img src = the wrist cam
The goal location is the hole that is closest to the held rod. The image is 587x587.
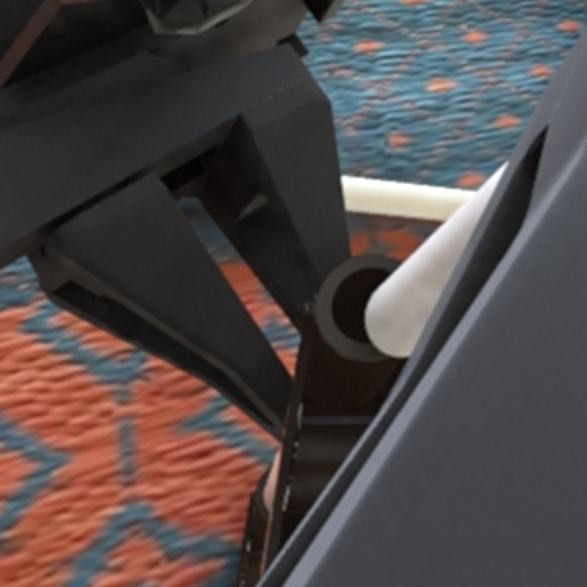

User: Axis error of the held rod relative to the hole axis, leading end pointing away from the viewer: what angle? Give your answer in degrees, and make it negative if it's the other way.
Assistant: 5
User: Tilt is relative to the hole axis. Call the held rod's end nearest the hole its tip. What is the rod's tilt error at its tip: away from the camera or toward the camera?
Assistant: The tip is off by 5° away from the camera.
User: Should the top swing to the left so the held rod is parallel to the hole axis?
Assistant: yes
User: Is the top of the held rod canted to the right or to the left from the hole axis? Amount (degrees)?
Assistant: 7° right
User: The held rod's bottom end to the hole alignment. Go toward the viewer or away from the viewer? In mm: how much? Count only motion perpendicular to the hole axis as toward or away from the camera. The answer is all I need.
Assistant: 1 mm away
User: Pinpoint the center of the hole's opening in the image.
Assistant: (370, 304)
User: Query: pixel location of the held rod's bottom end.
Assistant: (403, 316)
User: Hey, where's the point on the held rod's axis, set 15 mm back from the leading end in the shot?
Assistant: (426, 298)
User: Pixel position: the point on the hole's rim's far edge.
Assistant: (388, 270)
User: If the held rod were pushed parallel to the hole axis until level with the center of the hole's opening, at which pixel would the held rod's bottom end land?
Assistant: (400, 321)
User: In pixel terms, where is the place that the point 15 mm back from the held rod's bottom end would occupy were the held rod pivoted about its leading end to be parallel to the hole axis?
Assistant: (420, 286)
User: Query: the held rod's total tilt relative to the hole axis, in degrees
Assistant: 9
